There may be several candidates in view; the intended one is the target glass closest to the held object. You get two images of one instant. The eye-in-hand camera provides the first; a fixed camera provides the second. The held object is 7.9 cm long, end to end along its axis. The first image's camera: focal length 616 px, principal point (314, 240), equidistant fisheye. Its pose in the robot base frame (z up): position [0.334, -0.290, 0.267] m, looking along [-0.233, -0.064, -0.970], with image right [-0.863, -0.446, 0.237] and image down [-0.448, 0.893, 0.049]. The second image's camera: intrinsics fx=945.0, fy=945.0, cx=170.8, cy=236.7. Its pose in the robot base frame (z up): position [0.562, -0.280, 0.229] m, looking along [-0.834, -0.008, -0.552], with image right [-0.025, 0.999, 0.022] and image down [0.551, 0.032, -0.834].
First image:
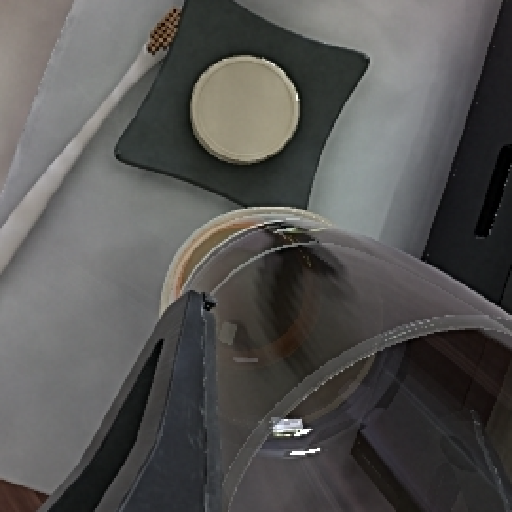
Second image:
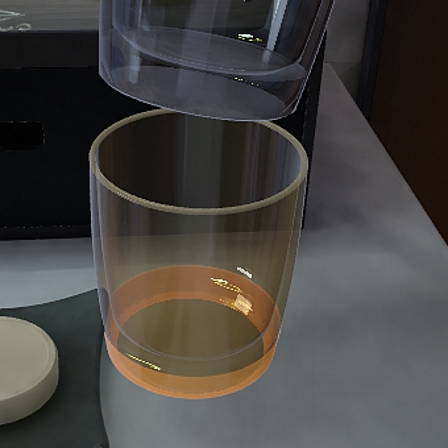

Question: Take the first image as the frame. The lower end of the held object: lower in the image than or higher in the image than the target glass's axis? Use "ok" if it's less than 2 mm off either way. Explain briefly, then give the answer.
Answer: Leading end at (283, 327), target glass at (275, 322)
Gap along the axis ≈ 23.2 mm
Pushed straight in, it lands at (269, 313)
Its miss has a component of 8.6 px toward the top of the picture
Scale that way ≈ 3.16 px/mm
Offset = 8.6 / 3.16 = 2.7 mm
=> higher
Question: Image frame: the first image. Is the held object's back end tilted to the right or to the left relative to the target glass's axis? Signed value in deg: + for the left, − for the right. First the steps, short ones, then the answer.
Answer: Leading end at (283, 327)
50 mm back along its center line: (354, 423)
If it were straight, that would be at (330, 374)
The difference has a component of 26.5 px to the right
At about 4.81 px/mm, that's 26.5 / 4.81 = 5.5 mm
Its back end leans asin(5.5 / 50) = 6° that way, so its leading end points to the left
=> -6
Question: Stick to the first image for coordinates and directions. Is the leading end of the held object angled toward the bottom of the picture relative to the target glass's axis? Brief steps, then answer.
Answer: Leading end at (283, 327)
50 mm back along its center line: (354, 423)
If it were straight, that would be at (330, 374)
The difference has a component of 53.0 px toward the bottom of the picture
At about 4.71 px/mm, that's 53.0 / 4.71 = 11.3 mm
Its back end leans asin(11.3 / 50) = 13° that way, so its leading end points toward the top of the picture
=> no
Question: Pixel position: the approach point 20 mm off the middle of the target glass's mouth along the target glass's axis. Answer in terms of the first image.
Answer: (287, 334)
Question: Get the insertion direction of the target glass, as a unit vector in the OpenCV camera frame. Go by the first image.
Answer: [-0.24, -0.05, 0.97]
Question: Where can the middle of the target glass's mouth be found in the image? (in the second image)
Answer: (199, 153)
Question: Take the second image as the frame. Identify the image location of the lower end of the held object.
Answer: (196, 92)
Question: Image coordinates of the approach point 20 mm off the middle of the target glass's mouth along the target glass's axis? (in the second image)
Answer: (201, 97)
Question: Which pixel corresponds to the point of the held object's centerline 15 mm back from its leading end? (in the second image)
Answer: (206, 44)
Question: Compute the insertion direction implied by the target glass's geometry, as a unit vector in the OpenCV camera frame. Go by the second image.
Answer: [-0.02, 0.83, 0.55]
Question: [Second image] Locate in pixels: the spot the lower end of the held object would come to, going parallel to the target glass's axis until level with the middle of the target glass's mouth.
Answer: (194, 157)
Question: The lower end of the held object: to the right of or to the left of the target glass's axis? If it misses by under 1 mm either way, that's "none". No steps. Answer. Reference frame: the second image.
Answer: left
